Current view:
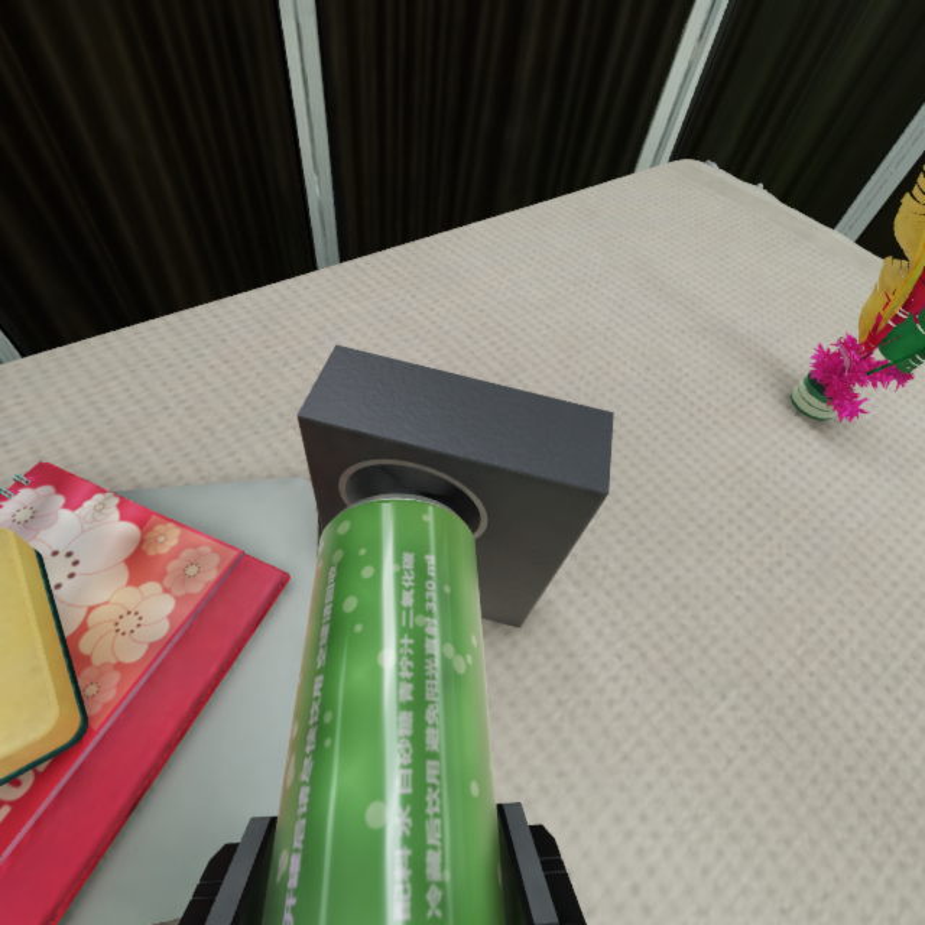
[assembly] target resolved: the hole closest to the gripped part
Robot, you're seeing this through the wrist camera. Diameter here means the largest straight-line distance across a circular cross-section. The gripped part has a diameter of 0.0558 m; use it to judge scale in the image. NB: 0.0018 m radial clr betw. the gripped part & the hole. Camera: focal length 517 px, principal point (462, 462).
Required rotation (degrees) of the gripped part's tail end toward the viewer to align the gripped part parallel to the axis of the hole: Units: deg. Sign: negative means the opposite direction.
-8
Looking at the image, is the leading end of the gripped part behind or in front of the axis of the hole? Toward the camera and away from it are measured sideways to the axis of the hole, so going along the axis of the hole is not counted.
in front
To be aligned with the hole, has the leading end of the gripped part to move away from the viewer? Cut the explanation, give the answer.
yes
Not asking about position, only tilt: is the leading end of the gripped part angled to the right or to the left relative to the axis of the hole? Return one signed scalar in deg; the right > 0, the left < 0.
-14
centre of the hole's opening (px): (412, 507)
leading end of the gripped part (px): (399, 532)
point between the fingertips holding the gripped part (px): (388, 849)
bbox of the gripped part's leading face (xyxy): [331, 491, 464, 566]
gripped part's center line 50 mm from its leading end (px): (394, 667)
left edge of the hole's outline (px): (345, 485)
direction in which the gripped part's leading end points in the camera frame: [-0.05, -0.75, 0.66]
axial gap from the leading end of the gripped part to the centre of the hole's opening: 22.4 mm
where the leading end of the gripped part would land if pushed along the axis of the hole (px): (415, 483)
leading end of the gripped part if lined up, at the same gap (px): (397, 553)
